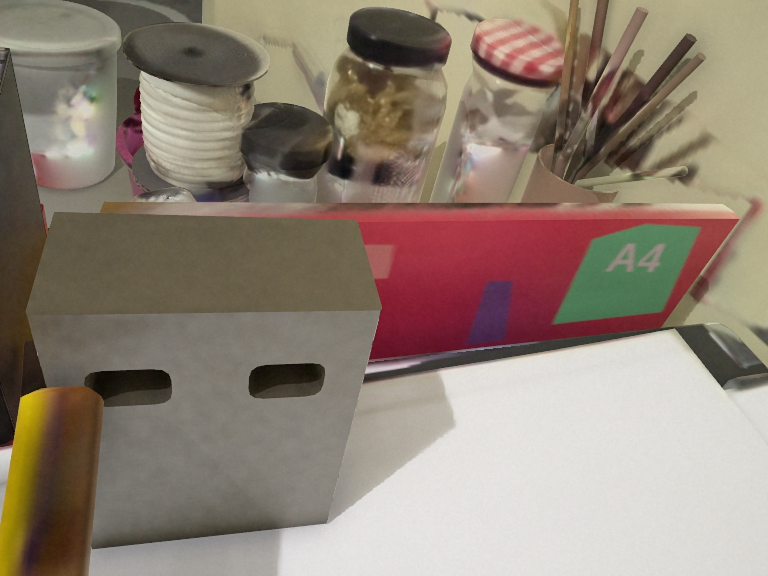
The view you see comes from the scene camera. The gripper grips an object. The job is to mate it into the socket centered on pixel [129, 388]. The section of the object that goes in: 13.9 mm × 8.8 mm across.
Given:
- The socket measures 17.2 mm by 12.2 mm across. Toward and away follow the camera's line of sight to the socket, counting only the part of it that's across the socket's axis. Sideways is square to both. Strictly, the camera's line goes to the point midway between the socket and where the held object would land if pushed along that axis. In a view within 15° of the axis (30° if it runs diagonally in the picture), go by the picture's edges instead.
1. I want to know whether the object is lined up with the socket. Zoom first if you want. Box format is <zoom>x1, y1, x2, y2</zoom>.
<zoom>0, 196, 380, 576</zoom>
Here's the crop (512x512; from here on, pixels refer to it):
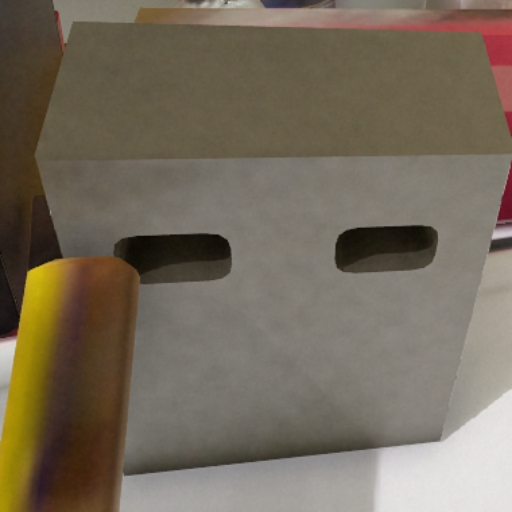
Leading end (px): (87, 263)
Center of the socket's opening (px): (174, 259)
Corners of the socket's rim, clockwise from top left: (109, 236), (229, 232), (233, 279), (120, 285)
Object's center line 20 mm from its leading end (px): (69, 407)
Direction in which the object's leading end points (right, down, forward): [-0.14, -0.86, 0.49]
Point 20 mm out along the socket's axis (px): (162, 371)
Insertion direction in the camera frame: [-0.20, -0.68, 0.70]
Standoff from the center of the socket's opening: 6.7 mm
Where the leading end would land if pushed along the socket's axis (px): (94, 227)
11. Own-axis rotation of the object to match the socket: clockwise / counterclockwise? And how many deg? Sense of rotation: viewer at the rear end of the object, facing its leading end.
Clockwise, 3°
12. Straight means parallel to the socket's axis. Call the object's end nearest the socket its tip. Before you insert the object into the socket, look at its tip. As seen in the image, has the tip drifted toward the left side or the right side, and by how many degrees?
The left side, 3 degrees
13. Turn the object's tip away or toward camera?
away
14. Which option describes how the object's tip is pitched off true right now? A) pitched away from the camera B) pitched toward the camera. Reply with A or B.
B
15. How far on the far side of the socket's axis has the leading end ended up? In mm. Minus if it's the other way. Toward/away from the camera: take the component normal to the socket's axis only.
-6.3
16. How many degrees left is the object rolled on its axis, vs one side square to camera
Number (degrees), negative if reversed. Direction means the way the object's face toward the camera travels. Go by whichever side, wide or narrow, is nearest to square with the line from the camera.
+15
